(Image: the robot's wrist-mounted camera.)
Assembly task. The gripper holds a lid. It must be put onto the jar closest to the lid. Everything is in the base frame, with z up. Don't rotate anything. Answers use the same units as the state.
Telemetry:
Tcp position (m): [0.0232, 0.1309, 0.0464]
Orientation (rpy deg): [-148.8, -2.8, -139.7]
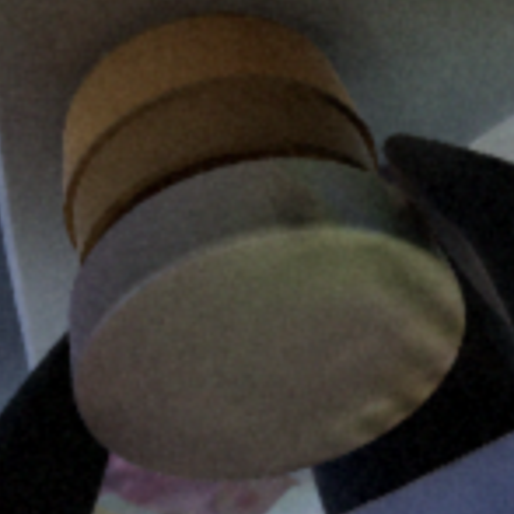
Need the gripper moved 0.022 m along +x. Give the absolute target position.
[0.0452, 0.1309, 0.0464]
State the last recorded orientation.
[-148.8, -2.8, -139.7]
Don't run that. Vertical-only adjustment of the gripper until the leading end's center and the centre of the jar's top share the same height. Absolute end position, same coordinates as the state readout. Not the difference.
[0.0232, 0.1309, 0.0316]
